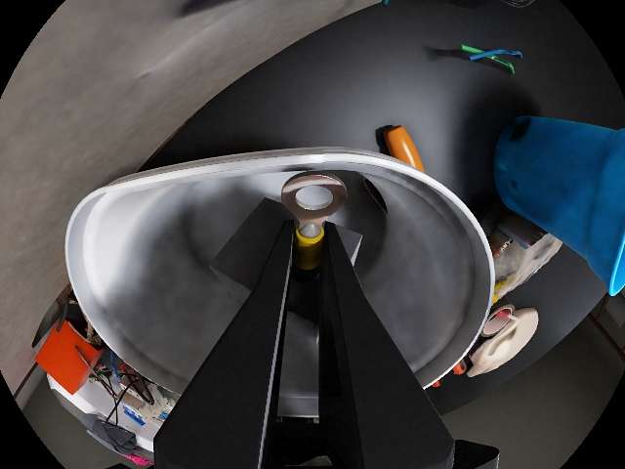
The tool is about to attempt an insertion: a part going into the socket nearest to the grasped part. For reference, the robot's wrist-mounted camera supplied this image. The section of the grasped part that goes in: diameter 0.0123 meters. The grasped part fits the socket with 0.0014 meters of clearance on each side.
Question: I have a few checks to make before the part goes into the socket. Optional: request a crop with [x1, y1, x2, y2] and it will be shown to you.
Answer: [220, 160, 390, 330]
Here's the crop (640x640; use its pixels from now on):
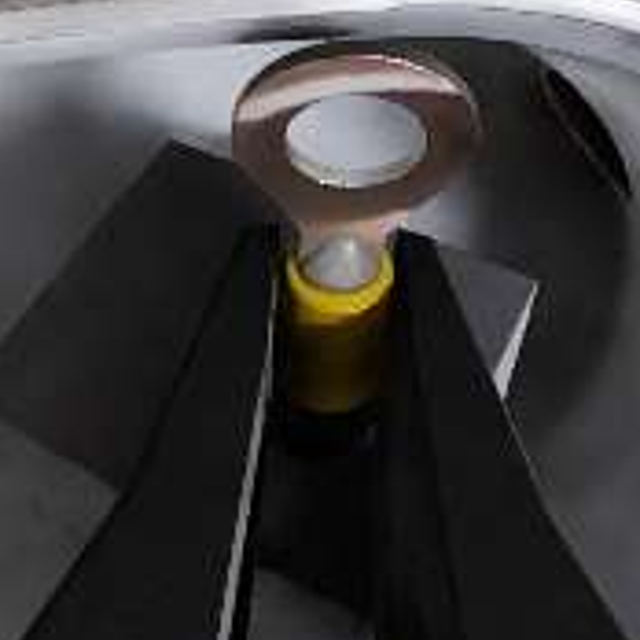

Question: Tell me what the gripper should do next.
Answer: Tilt the part's tail end 4° to the left and 6° further from the camera, pivoting on its leading end. Move the part 1.8 mm to the left and 1.9 mm further from the camera. Then slide it straight in.

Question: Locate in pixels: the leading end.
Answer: (326, 359)

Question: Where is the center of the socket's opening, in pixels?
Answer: (313, 400)

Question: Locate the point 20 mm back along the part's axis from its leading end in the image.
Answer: (339, 258)

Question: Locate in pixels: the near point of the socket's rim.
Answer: (316, 459)

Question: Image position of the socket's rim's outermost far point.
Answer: (310, 345)

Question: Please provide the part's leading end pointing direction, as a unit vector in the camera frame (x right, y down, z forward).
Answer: [-0.08, 0.50, 0.86]

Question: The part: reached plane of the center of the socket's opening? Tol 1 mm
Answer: No

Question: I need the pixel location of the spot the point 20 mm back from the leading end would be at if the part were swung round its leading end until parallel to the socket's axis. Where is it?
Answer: (321, 238)

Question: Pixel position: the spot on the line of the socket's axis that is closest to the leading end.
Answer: (308, 344)
